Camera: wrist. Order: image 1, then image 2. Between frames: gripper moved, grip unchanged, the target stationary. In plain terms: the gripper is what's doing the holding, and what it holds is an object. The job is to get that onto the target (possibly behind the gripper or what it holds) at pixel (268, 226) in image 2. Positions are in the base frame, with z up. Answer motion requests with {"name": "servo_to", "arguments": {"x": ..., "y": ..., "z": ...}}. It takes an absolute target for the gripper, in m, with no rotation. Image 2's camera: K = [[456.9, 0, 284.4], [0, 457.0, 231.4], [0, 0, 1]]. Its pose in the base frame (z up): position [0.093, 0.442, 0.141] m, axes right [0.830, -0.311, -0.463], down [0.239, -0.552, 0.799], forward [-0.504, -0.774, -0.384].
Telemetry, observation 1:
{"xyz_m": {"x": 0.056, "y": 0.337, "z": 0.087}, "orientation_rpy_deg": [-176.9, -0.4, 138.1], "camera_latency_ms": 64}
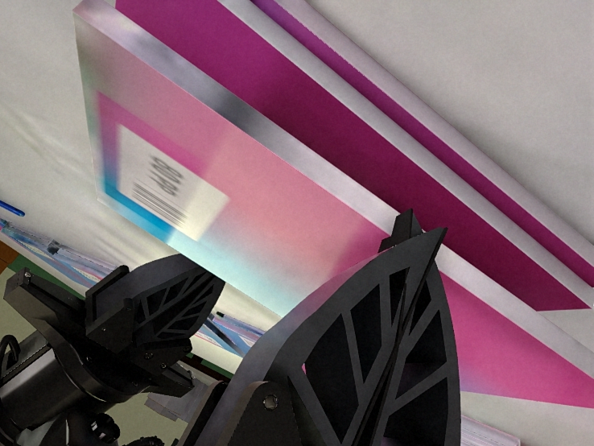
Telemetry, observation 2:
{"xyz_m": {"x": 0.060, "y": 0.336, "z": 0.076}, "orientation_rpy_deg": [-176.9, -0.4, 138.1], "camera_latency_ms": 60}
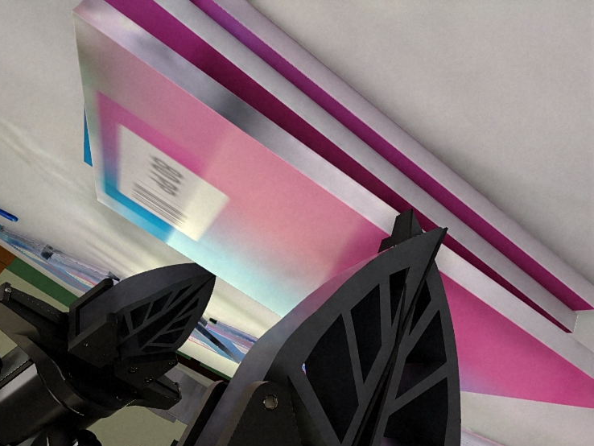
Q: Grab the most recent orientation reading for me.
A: [-176.9, -0.4, 138.1]
